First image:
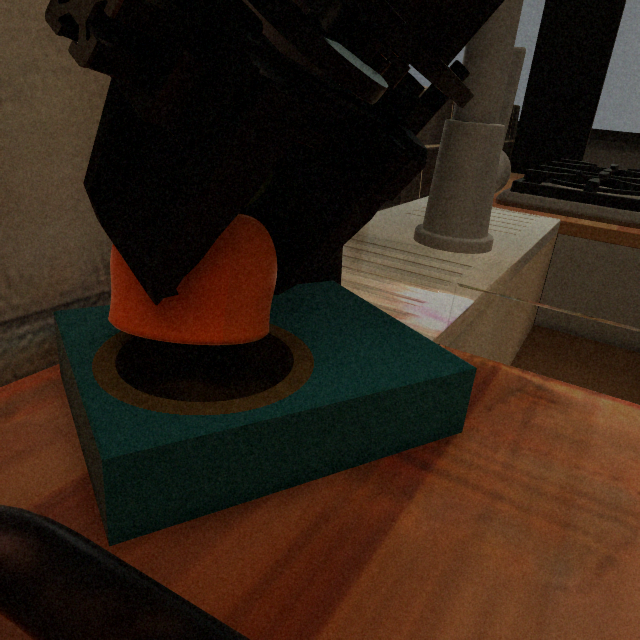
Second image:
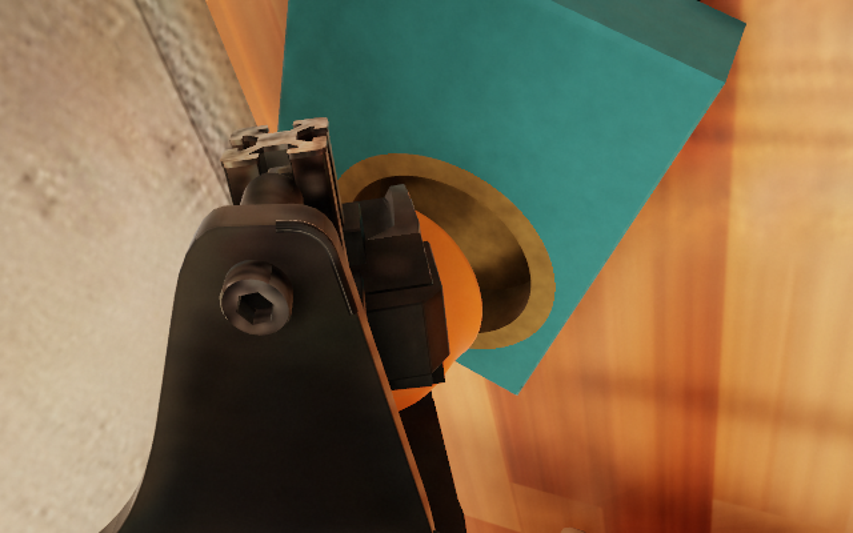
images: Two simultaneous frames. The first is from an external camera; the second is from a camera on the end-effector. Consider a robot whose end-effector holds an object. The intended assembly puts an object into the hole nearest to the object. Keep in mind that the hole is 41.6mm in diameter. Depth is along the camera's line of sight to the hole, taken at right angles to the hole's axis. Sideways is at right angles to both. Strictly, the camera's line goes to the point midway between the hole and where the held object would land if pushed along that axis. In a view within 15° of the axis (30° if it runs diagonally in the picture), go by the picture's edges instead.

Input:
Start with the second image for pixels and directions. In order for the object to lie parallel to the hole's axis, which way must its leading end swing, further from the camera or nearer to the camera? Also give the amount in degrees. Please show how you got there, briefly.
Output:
Leading end at [404, 283]
10 mm back along its center line: [375, 307]
If it were straight, that would be at [381, 316]
The difference has a component of 3.5 px nearer to the camera
At about 2.93 px/mm, that's 3.5 / 2.93 = 1.2 mm
Its back end leans asin(1.2 / 10) = 7° that way, so its leading end points further from the camera
Answer: Nearer, 7 degrees

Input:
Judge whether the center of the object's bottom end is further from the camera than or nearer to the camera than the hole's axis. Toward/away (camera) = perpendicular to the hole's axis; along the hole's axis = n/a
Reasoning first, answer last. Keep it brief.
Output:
The second image: leading end at [404, 283], hole at [435, 260]
The first image: leading end at [191, 326], hole at [207, 355]
Let g be the gap along the axis, d the offset away from the second image's camera, and s the offset to the right in the second image
s ≈ -2.5 mm
In the second image it looks 7.4 mm out along the axis: 0.76 g + 0.65 d + 0.01 s = 7.4
In the first image it looks -3.7 mm across the axis (right is positive): -0.98 d + 0.17 s = -3.7
Solving: g = 6.9 mm, d = 3.3 mm
Answer: Further

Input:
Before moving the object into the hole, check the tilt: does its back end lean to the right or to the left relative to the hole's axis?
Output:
Left
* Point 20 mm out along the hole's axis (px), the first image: [207, 276]
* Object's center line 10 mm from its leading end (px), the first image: [195, 284]
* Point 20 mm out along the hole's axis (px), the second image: [390, 326]
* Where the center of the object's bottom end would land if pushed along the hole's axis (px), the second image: [419, 262]
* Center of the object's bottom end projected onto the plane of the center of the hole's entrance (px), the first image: [191, 352]

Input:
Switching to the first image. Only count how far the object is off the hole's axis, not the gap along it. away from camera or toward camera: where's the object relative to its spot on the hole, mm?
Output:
away from camera, 1.9 mm

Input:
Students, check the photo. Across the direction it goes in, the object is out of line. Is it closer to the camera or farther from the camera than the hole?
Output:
Farther
